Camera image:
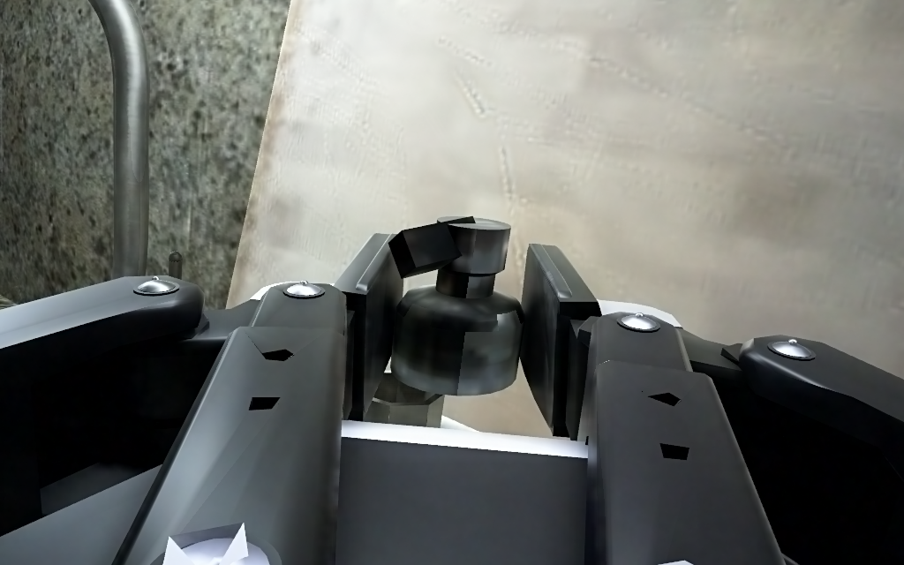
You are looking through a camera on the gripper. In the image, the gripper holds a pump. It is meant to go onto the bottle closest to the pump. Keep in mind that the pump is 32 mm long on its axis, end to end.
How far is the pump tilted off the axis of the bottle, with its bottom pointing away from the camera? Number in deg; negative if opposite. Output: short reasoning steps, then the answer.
If it were straight, the pump would be seen about 71° from end-on
It's seen about 68° from end-on
Its back end leans 71 - 68 = 3° towards the camera, so its bottom points away from the camera
Answer: 3
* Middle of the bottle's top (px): [395, 386]
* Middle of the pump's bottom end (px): [453, 372]
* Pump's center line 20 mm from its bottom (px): [466, 275]
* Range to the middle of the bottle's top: 13.0 cm
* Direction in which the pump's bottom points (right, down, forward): [-0.13, 0.96, 0.24]
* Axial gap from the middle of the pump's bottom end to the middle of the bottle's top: 4.5 mm
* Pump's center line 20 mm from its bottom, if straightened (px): [467, 274]
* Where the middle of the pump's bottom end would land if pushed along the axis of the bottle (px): [450, 393]
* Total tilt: 2°
